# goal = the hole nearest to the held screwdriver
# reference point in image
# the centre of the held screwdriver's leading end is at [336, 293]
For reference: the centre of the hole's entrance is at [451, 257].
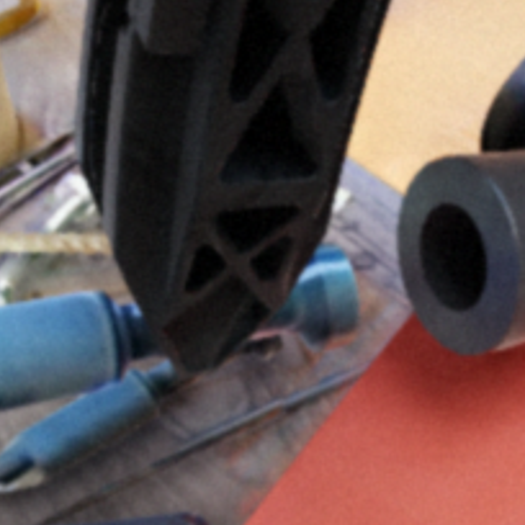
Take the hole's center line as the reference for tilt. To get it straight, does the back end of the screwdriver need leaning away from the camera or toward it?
Toward the camera
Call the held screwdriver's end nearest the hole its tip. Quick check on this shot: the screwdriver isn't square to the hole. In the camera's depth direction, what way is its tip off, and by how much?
Toward the camera, 3°
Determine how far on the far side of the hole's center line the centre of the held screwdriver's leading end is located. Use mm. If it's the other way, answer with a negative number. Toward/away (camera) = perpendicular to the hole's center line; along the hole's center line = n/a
+9.8
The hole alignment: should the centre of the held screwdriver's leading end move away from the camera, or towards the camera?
Towards
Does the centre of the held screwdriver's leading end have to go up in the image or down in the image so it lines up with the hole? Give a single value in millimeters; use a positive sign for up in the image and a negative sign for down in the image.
+2.2
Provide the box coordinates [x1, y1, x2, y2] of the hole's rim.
[419, 202, 487, 311]
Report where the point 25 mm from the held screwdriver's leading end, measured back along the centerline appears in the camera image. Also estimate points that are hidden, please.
[193, 320]
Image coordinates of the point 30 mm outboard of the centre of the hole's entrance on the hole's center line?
[291, 286]
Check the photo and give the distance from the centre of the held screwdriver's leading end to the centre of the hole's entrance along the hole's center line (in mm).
17.9
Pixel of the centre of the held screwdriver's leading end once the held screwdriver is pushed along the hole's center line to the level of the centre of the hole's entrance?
[422, 276]
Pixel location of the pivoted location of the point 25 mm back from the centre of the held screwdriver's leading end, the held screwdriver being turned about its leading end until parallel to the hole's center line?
[195, 320]
